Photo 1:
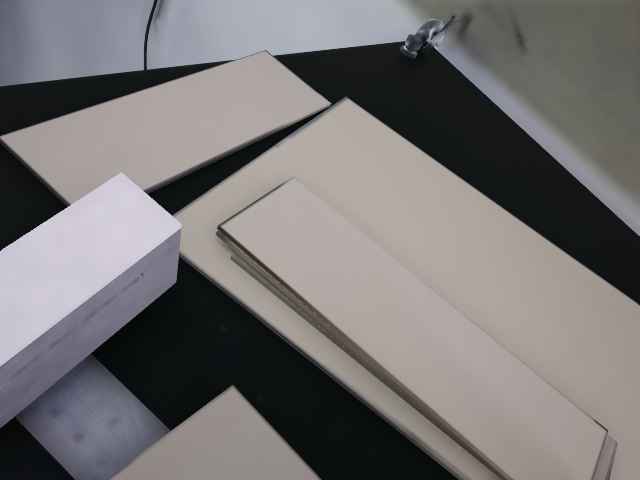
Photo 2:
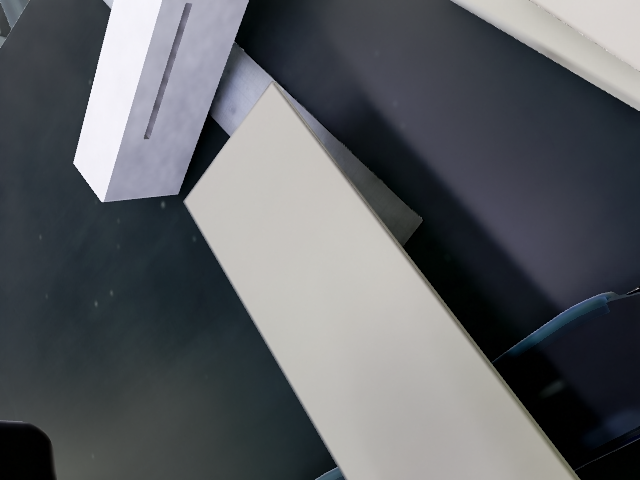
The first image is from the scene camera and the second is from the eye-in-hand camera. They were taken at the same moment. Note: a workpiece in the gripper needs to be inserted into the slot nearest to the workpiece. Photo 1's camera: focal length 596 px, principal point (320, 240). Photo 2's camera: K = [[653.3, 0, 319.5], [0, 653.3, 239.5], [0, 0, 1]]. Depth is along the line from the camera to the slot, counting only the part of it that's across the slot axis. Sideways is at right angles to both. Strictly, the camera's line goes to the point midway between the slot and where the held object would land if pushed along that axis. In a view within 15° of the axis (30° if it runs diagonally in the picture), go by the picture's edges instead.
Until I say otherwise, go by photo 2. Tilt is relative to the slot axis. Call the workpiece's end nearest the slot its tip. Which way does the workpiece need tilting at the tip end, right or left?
Left
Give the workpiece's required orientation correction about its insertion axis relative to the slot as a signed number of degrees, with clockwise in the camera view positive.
-13°
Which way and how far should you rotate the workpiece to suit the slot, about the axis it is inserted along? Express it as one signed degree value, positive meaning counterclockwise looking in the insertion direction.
+13°
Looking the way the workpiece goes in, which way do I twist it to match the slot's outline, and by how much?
Counterclockwise, 13°
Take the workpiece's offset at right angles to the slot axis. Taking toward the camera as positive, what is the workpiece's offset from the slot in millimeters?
-3 mm
